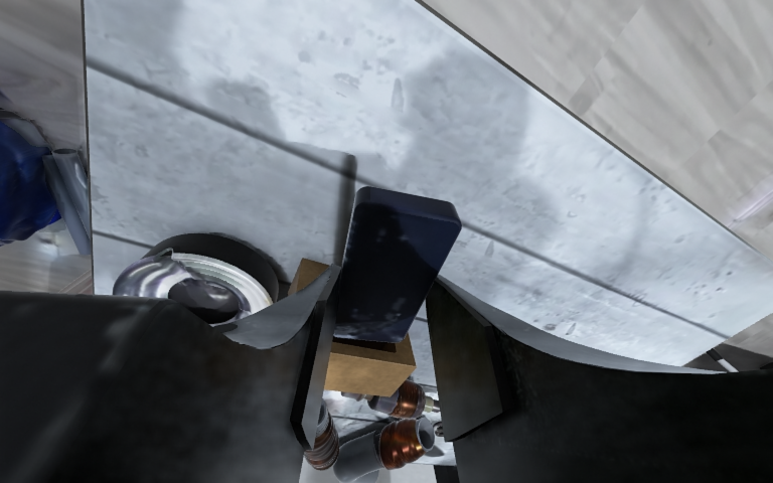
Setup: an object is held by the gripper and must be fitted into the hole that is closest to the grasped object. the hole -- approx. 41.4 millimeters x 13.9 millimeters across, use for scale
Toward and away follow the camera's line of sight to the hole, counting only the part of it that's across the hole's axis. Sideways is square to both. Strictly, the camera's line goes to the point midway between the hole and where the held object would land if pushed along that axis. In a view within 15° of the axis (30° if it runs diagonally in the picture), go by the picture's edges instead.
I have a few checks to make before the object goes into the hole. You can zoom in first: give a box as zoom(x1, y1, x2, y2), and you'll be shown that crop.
zoom(250, 170, 500, 420)
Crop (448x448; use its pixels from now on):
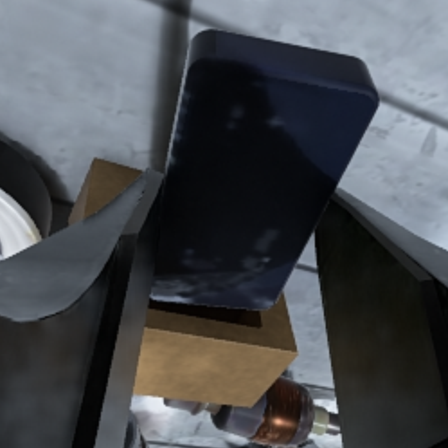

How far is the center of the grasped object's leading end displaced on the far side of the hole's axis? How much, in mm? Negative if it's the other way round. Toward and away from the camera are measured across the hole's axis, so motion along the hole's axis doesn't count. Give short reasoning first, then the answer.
Leading end at (208, 288), hole at (202, 299)
Gap along the axis ≈ 4.9 mm
Pushed straight in, it lands at (202, 297)
Its miss has a component of 1.2 px further from the camera
Scale that way ≈ 2.38 px/mm
Offset = 1.2 / 2.38 = 0.5 mm
Answer: 0.5

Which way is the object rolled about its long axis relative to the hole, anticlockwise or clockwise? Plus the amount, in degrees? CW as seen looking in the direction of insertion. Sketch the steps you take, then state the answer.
Across its leading end, its midline runs from (148, 282) to (266, 294)
Matched to the hole, that would run from (148, 285) to (266, 290)
So it's rolled about 4° clockwise
Answer: clockwise, 4°

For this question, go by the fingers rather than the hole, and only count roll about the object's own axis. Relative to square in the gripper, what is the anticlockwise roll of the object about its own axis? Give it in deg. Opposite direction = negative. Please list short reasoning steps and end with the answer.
Across its leading end, its midline runs from (148, 282) to (266, 294)
Square in the fingers, that would run from (148, 281) to (266, 295)
So it's rolled about 1° anticlockwise
Answer: 1

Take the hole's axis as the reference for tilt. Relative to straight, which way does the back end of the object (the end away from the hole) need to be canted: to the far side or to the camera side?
Far side

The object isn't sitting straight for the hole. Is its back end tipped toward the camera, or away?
Toward

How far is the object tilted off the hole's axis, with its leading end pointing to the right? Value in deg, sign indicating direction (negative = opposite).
8

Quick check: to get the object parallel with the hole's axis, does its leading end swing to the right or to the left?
left
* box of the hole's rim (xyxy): [139, 268, 262, 328]
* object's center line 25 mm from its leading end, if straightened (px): (244, 234)
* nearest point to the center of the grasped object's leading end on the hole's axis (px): (208, 289)
